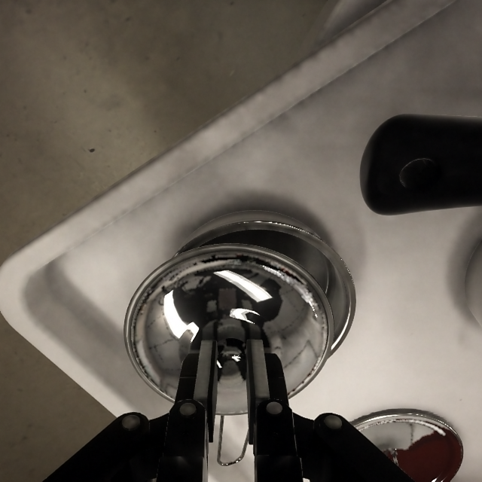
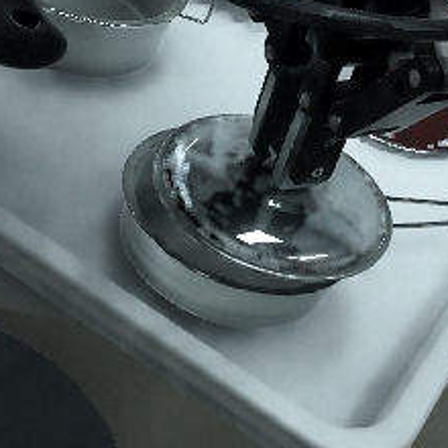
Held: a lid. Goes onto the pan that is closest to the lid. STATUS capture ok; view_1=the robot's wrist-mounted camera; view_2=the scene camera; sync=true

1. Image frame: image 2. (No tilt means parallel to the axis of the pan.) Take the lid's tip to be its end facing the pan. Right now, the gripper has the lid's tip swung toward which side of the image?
Right
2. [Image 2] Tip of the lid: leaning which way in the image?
Right
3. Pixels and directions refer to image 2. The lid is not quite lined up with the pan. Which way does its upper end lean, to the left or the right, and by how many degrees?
To the left, 2°
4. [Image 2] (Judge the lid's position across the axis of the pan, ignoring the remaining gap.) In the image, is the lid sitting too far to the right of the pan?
Yes
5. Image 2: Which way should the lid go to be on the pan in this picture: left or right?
left
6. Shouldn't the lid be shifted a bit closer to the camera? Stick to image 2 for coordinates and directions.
No
